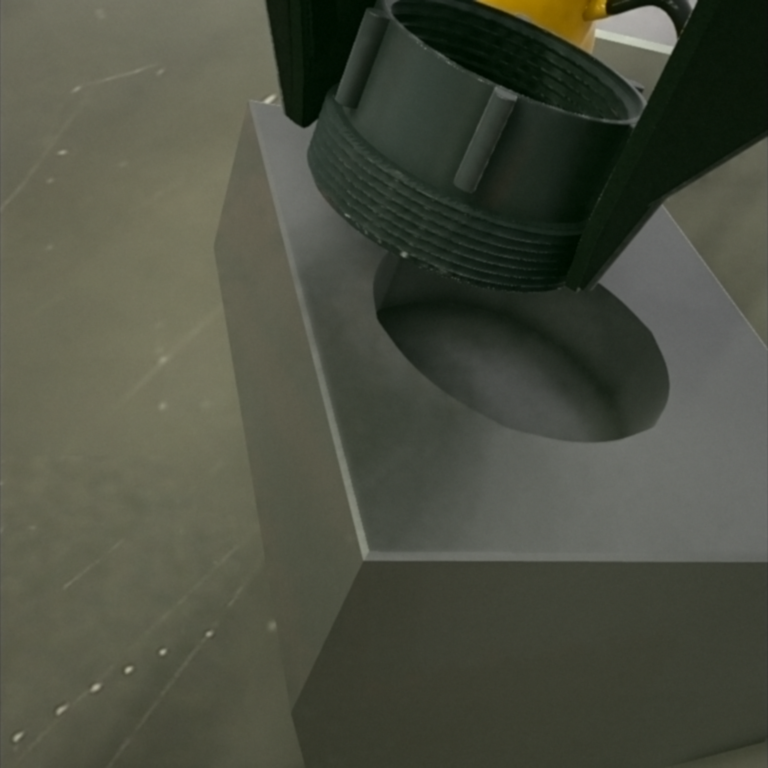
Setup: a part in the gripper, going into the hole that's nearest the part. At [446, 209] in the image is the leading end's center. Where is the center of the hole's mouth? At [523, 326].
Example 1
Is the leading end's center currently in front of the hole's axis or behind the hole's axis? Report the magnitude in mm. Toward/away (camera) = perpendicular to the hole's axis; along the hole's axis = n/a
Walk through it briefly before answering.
Leading end at [446, 209], hole at [523, 326]
Gap along the axis ≈ 12.3 mm
Pushed straight in, it lands at [425, 260]
Its miss has a component of 18.5 px away from the viewer
Scale that way ≈ 2.72 px/mm
Offset = 18.5 / 2.72 = 6.8 mm
=> 6.8 mm behind
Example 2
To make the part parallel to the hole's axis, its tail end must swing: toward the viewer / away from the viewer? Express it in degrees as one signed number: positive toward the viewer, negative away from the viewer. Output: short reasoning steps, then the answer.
If it were straight, the part would be seen about 62° from end-on
It's seen about 67° from end-on
Its tail end leans 67 - 62 = 5° away from the viewer, so its leading end points toward the viewer
=> 5
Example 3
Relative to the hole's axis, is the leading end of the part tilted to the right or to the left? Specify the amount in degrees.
1° left
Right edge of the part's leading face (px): [579, 273]
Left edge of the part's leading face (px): [314, 146]
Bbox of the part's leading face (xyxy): [307, 134, 578, 296]
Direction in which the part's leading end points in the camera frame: [-0.35, 0.76, 0.55]
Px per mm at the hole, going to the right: 5.2
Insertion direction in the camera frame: [-0.30, 0.72, 0.63]
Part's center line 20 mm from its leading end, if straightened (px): [484, 116]
